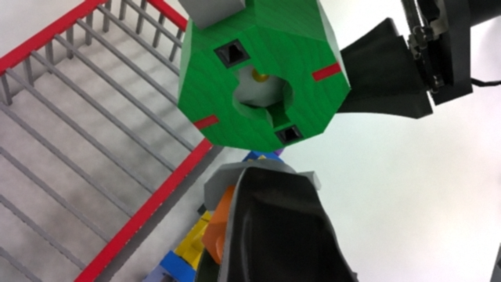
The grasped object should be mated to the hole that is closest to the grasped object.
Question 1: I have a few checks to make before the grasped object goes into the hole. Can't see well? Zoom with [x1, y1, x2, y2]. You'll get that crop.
[130, 20, 390, 280]
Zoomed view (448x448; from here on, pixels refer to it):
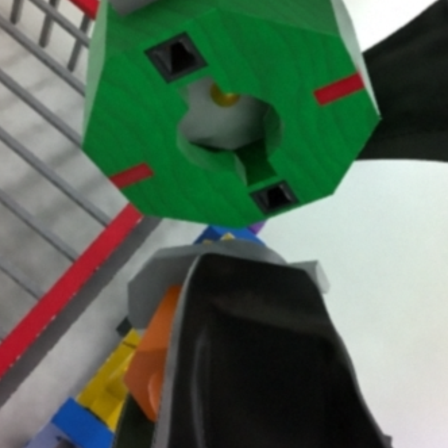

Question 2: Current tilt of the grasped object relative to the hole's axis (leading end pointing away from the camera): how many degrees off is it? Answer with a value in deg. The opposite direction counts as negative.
11

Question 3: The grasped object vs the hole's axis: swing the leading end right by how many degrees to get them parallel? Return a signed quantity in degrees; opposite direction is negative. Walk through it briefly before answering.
Leading end at [248, 276]
10 mm back along its center line: [232, 311]
If it were straight, that would be at [252, 318]
The difference has a component of 19.1 px left
At about 5.07 px/mm, that's 19.1 / 5.07 = 3.8 mm
Its back end leans asin(3.8 / 10) = 22° that way, so its leading end points right
=> -22

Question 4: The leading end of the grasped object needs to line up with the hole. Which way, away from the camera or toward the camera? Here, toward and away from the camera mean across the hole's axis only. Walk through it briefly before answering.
Leading end at [248, 276], hole at [229, 134]
Gap along the axis ≈ 39.8 mm
Pushed straight in, it lands at [232, 141]
Its miss has a component of 6.8 px away from the camera
Scale that way ≈ 3.02 px/mm
Offset = 6.8 / 3.02 = 2.3 mm
=> Toward

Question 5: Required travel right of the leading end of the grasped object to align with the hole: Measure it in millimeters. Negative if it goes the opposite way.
-0.5

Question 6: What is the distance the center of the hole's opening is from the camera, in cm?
18.6 cm

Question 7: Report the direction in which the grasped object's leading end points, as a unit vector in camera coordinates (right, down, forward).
[0.34, -0.62, 0.71]

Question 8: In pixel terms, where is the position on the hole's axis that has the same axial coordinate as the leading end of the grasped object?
[244, 270]
